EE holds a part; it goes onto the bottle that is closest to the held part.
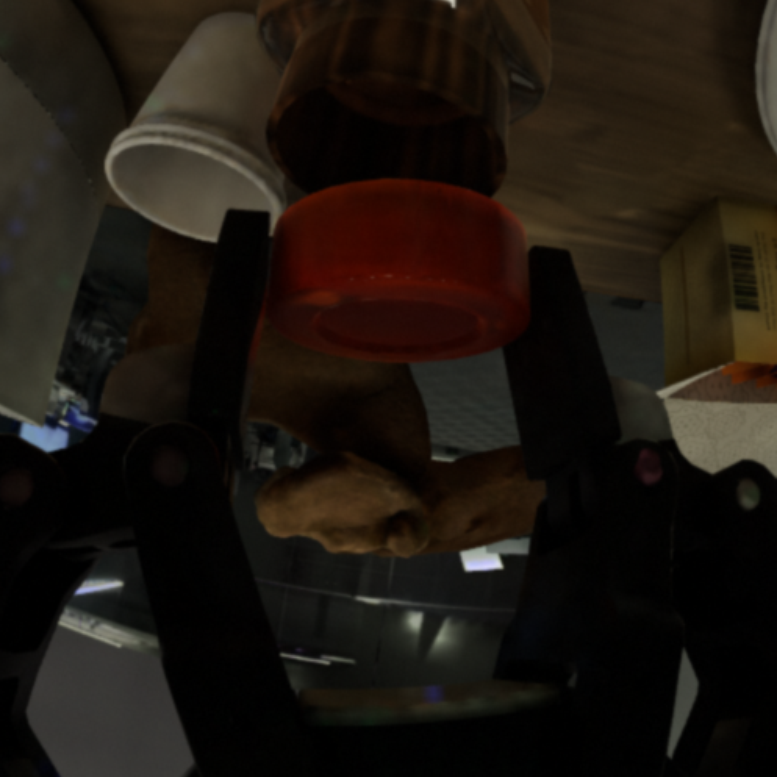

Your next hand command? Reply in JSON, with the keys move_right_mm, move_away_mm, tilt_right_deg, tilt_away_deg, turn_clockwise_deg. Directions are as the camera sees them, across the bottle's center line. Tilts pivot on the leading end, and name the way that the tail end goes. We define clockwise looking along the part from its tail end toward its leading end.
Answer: {"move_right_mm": -4.8, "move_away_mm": -18.6, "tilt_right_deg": -7, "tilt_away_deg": -1, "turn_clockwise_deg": 0}

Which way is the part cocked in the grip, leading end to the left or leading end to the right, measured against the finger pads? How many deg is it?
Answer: 0.3° right

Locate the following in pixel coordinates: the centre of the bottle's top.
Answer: (384, 159)

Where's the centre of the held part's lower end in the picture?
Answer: (400, 247)

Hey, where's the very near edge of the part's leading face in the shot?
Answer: (415, 178)

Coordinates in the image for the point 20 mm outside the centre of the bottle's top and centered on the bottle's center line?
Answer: (362, 278)

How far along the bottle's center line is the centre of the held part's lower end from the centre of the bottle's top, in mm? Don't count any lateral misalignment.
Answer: 5 mm

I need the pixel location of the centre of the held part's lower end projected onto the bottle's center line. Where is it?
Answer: (379, 184)

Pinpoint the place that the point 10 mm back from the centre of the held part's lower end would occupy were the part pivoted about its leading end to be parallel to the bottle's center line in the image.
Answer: (392, 299)

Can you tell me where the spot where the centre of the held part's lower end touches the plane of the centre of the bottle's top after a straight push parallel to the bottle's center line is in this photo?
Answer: (403, 224)
